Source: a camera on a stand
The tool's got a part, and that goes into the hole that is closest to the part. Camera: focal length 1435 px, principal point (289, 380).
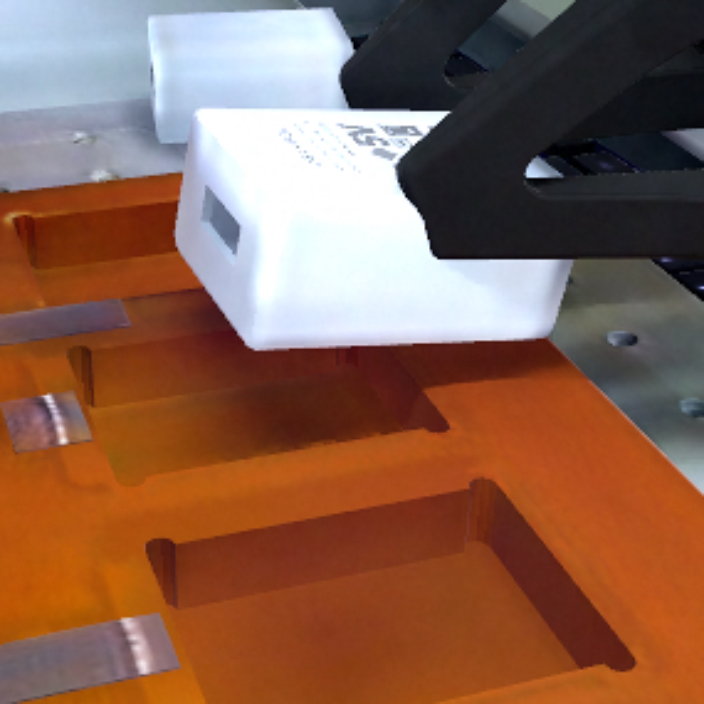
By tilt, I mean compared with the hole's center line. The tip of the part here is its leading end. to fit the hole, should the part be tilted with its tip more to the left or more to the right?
right
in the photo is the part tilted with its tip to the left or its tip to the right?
left
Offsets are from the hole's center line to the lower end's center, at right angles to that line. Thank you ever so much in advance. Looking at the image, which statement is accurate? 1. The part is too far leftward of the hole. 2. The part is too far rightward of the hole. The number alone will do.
2
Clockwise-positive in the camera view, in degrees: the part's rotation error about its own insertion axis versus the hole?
-4°
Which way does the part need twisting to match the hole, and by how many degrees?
Clockwise, 4°
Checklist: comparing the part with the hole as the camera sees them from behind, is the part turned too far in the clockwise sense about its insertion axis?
No
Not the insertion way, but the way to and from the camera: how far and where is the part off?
8.0 mm too far from the camera
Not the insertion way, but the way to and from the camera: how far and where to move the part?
8.0 mm closer to the camera
